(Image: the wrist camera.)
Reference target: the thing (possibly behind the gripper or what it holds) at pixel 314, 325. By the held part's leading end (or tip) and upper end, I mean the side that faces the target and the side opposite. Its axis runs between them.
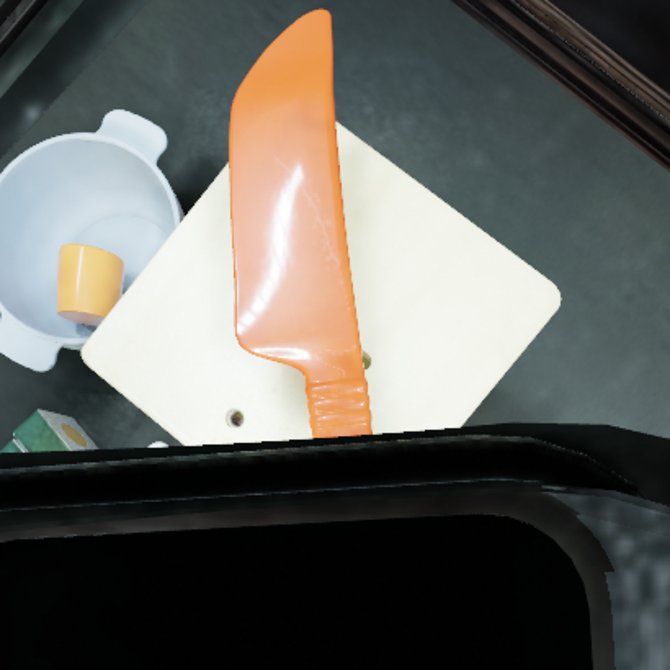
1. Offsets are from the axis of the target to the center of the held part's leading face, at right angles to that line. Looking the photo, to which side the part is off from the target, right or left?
Right
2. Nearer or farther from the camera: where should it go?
farther
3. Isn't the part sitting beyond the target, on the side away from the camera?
No
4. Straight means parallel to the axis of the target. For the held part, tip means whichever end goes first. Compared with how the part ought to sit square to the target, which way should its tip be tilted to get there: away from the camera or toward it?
Toward it
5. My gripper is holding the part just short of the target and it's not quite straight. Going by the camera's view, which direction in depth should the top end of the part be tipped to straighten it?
Away from the camera
